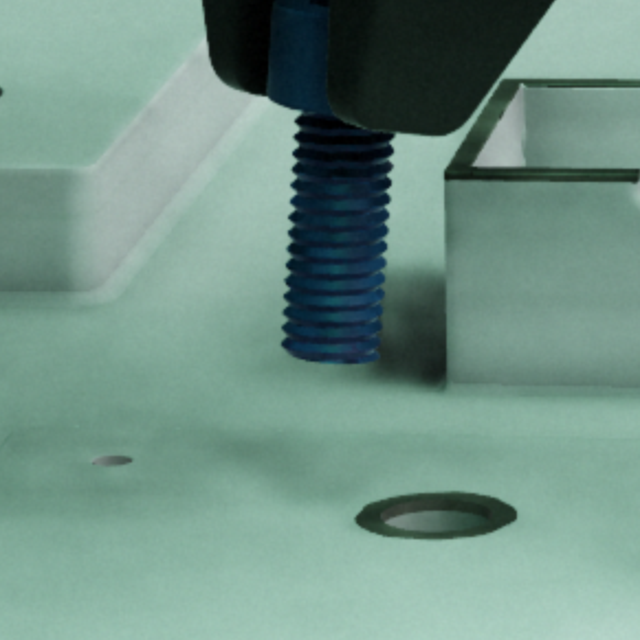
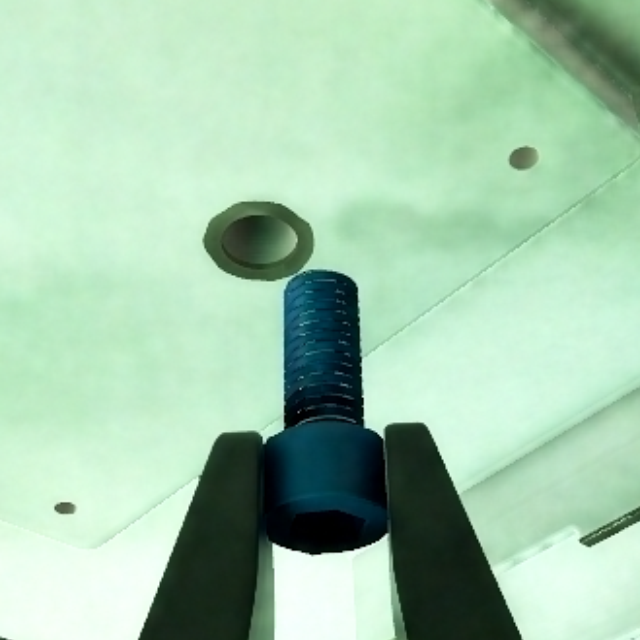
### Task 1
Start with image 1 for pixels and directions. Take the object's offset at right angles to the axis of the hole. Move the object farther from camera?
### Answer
No

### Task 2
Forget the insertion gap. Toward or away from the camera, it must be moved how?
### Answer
Toward the camera

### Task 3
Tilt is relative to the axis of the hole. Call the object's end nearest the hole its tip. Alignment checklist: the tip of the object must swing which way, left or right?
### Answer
right

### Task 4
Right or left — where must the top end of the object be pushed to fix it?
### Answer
It must be pushed to the left.

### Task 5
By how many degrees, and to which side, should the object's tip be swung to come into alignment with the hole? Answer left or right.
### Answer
5 degrees, right

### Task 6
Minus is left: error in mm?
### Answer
-8 mm

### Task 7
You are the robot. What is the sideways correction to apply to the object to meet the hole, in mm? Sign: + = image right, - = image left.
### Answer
+8 mm

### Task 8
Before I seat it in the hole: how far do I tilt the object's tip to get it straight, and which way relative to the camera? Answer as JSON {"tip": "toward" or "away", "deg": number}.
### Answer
{"tip": "away", "deg": 2}

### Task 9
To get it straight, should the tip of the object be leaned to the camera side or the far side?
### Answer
Lean it 2° to the far side.

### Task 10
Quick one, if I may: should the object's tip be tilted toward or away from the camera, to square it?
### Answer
Away
